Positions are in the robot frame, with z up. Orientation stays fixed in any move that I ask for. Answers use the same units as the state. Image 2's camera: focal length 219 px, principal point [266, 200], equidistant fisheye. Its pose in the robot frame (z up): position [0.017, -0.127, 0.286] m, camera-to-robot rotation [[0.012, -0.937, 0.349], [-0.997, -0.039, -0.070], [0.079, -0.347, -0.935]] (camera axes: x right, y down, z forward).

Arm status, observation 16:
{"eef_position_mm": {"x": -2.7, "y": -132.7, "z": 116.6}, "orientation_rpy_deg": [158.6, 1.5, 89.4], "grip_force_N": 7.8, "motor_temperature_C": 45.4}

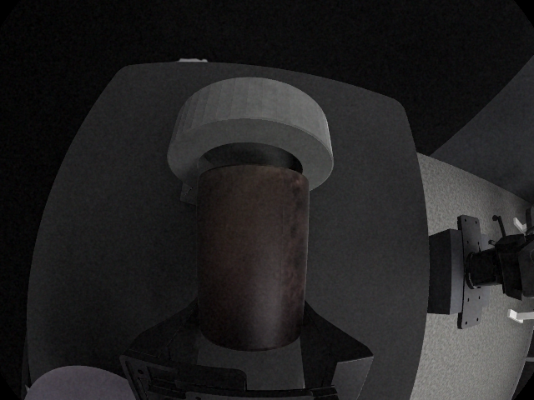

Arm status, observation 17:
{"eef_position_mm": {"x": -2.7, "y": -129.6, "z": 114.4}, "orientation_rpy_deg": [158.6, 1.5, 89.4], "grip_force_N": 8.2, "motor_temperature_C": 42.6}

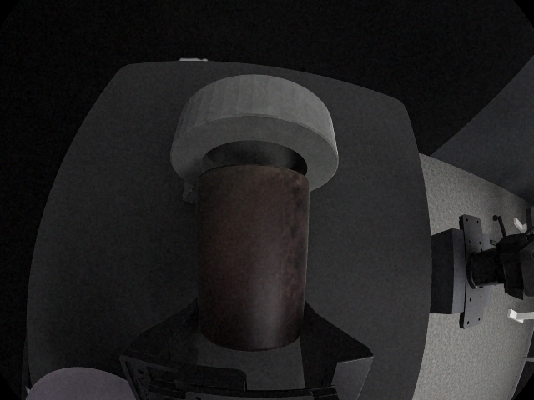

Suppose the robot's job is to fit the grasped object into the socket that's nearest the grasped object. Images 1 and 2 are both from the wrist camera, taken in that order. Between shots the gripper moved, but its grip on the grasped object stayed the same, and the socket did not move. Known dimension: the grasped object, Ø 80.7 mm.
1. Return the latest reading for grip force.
8.2 N
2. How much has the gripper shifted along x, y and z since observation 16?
{"x": 0.0, "y": 3.1, "z": -2.2}
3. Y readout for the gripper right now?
-129.6 mm
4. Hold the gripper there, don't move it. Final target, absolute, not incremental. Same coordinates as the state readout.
{"x": -2.7, "y": -129.6, "z": 114.4}
